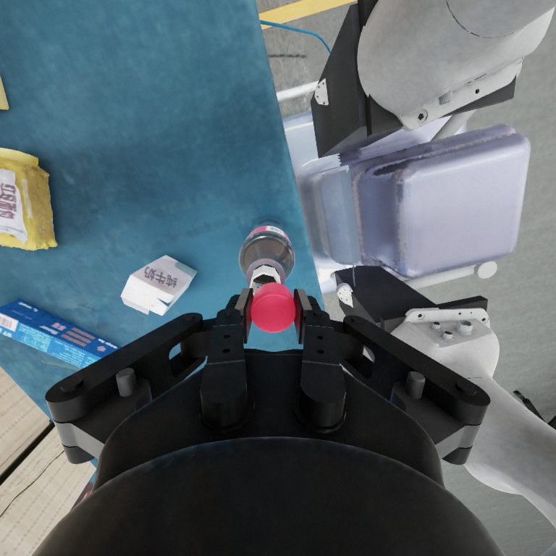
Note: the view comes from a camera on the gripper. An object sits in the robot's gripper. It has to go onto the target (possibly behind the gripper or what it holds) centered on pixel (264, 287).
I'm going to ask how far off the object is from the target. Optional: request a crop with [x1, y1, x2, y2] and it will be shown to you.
[240, 230, 340, 330]
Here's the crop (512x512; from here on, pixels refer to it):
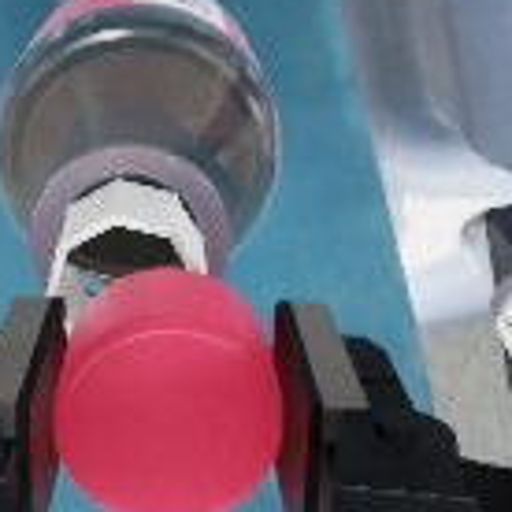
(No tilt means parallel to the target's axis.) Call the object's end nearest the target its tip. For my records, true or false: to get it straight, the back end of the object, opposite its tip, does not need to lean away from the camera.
False
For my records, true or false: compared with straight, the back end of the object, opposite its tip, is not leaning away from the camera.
True
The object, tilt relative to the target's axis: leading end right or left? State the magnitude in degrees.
0°
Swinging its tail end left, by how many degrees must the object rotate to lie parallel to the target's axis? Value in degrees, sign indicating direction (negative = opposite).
0
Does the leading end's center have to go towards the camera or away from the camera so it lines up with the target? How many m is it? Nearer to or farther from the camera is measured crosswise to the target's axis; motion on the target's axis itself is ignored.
Towards, 0.0066 m
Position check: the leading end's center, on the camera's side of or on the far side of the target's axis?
Far side
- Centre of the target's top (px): [125, 291]
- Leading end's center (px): [168, 366]
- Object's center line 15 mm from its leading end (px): [168, 411]
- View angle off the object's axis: 23°
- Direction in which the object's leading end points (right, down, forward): [-0.02, -0.29, 0.96]
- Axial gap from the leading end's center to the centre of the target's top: 0.0116 m
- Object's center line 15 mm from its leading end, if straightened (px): [168, 417]
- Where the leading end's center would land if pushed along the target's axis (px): [168, 332]
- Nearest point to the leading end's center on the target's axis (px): [123, 323]
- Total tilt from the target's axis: 4°
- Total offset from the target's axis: 0.0094 m
